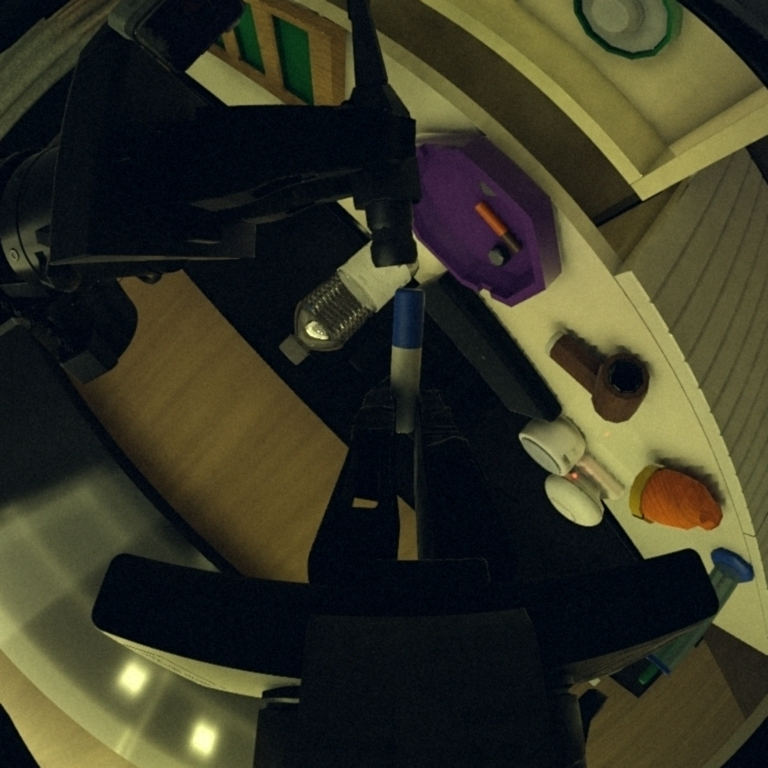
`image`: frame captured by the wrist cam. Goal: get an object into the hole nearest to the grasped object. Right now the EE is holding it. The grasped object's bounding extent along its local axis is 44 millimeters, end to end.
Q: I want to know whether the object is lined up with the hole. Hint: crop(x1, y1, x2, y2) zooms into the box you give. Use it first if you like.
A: crop(310, 250, 480, 420)
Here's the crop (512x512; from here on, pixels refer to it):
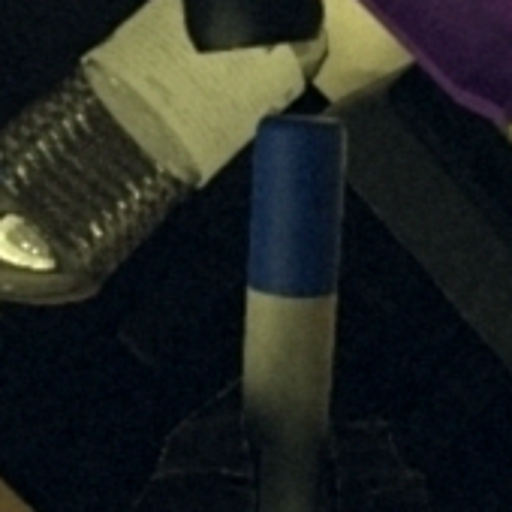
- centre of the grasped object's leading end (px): [301, 117]
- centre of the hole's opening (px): [258, 45]
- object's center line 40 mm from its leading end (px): [278, 500]
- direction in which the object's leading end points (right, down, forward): [0.04, -0.95, -0.32]
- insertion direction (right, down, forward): [-0.13, -0.94, -0.30]
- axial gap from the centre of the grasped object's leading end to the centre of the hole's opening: 7.5 mm
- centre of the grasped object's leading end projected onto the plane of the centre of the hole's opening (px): [292, 41]
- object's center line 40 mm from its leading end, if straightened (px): [345, 500]

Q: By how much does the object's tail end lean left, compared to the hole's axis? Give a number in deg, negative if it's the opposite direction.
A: 10

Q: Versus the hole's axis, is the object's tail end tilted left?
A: yes

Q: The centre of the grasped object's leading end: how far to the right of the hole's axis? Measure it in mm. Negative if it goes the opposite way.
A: 3.3

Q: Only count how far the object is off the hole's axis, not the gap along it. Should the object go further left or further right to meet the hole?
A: left
